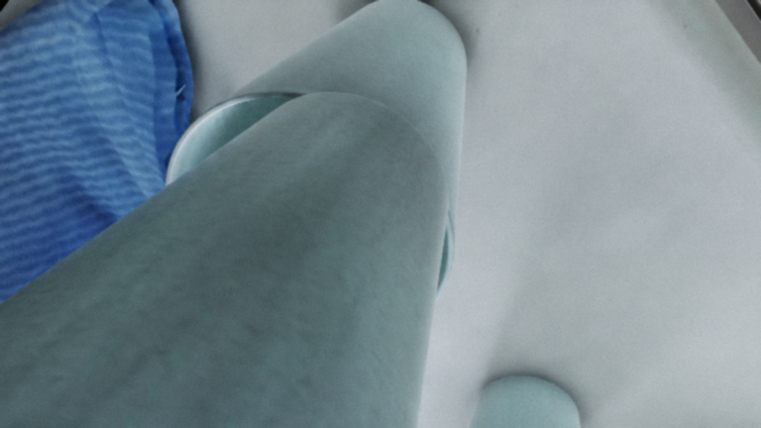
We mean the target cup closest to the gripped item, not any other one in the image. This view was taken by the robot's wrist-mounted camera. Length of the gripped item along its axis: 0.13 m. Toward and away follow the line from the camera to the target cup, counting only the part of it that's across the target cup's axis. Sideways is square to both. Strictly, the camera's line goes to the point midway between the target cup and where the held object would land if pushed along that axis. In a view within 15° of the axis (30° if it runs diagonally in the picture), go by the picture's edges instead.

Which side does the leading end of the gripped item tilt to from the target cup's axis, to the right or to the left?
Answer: right
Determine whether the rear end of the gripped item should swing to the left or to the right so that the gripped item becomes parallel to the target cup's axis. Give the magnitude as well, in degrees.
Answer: right, 1.8 degrees
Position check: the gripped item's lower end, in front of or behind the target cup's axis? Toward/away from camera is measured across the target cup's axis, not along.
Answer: in front
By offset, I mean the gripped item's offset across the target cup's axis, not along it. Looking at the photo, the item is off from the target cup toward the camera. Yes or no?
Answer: Yes
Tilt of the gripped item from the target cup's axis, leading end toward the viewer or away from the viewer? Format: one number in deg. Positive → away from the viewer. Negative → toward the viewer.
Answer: -0.9
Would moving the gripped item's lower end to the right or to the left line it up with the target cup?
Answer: left
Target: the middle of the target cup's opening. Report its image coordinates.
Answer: (304, 230)
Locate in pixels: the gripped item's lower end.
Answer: (348, 184)
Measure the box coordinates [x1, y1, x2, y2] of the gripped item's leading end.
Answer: [253, 90, 449, 267]
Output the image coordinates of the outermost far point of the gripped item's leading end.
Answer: (311, 250)
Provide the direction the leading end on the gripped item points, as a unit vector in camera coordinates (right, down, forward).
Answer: [0.28, -0.54, 0.79]
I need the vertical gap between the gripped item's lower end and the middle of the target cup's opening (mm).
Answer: 4.6 mm
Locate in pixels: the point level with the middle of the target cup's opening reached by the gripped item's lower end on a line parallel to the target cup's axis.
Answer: (353, 176)
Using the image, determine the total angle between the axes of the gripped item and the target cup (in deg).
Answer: 2.0 degrees
